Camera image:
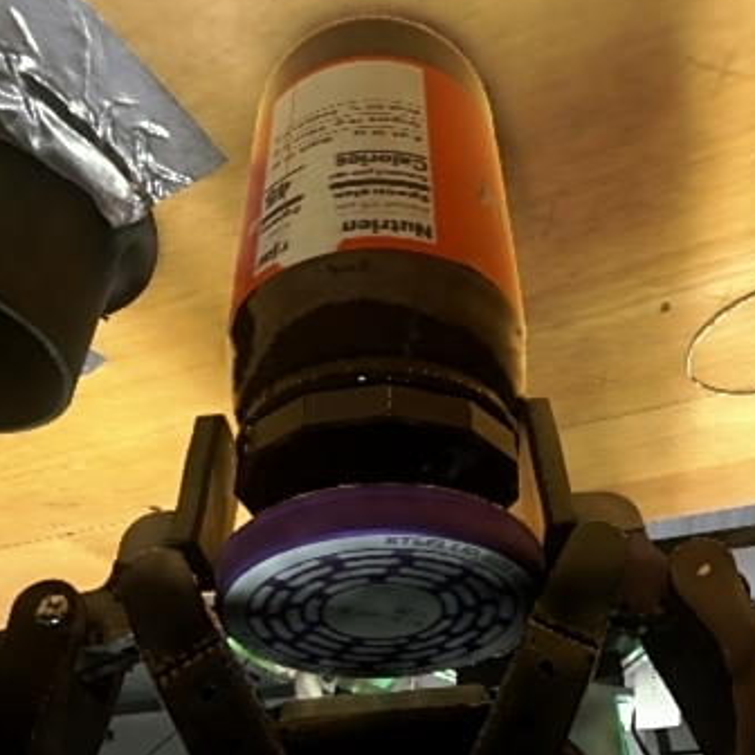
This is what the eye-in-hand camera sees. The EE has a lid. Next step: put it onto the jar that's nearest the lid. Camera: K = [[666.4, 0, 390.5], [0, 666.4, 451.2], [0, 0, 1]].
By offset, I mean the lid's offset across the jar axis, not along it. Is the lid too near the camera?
No
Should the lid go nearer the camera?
Yes
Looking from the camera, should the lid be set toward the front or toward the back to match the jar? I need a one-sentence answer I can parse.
It should be set toward the front.
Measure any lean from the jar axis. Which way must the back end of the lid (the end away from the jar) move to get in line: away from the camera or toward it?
Away from the camera
